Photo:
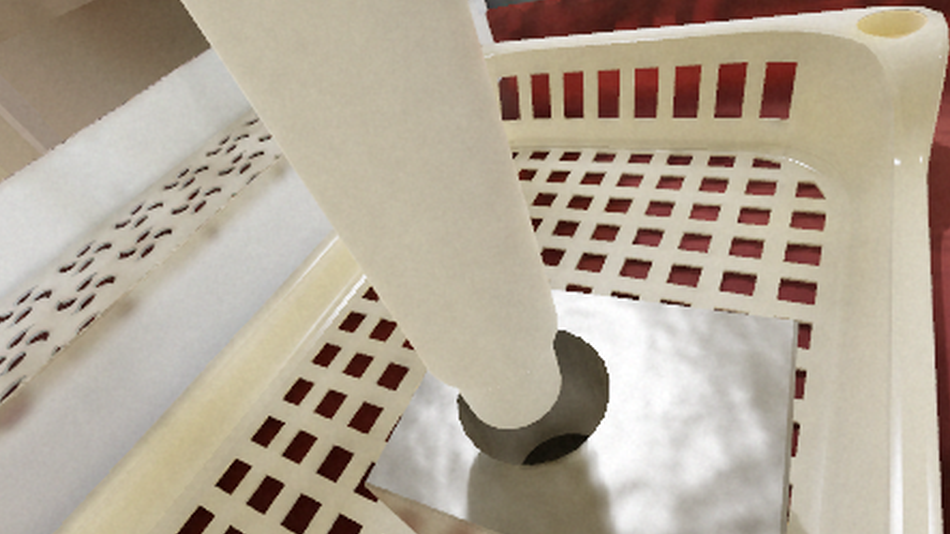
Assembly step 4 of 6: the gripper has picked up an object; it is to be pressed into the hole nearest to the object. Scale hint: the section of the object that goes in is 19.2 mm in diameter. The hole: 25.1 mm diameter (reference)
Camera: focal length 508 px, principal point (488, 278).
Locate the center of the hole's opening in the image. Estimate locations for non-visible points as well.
(531, 389)

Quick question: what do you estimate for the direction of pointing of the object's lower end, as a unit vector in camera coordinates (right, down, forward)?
[0.28, 0.67, 0.69]

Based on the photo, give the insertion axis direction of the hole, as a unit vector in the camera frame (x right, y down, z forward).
[0.27, 0.68, 0.68]

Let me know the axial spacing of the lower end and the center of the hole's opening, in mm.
4.5 mm

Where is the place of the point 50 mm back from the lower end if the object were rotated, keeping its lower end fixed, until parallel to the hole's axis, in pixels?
(375, 72)

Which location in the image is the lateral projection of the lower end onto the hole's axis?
(524, 373)

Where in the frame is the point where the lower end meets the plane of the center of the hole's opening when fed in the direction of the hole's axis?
(520, 399)

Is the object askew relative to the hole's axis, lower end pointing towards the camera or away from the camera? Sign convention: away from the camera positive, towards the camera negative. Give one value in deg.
1
